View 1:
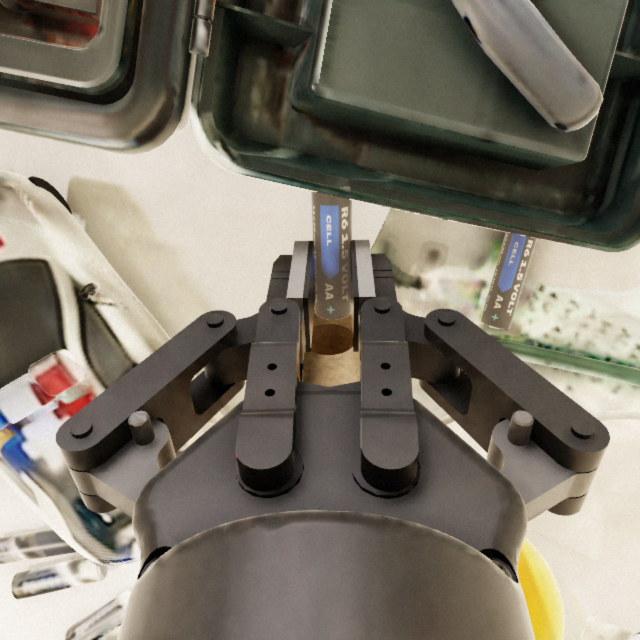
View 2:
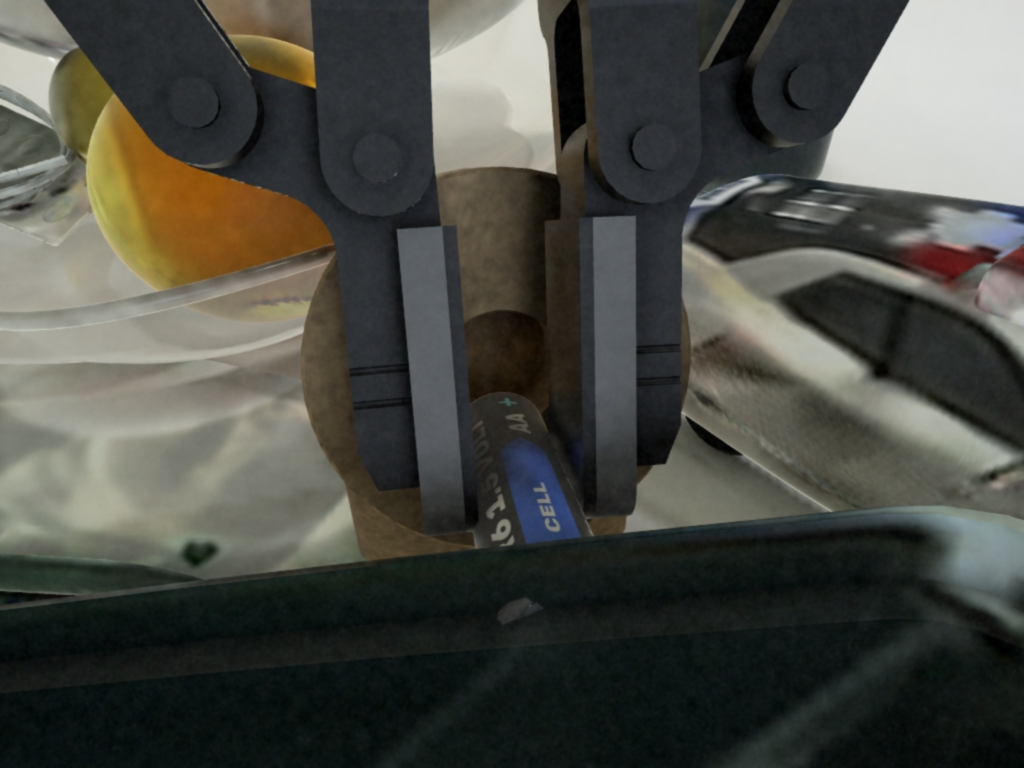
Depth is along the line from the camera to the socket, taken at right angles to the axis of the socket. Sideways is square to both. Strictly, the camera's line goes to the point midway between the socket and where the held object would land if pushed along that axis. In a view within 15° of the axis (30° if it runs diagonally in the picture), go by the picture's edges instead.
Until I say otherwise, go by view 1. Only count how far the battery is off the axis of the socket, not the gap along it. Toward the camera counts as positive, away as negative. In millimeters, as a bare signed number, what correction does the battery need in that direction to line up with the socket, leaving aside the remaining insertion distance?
8.0
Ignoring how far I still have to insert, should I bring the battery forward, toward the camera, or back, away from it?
I should bring it forward.
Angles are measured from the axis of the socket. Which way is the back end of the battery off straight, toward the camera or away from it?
Away from the camera, by 7°.
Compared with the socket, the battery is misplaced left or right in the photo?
Right
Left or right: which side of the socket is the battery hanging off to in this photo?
right
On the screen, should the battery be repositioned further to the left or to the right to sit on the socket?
It should be repositioned further to the left.
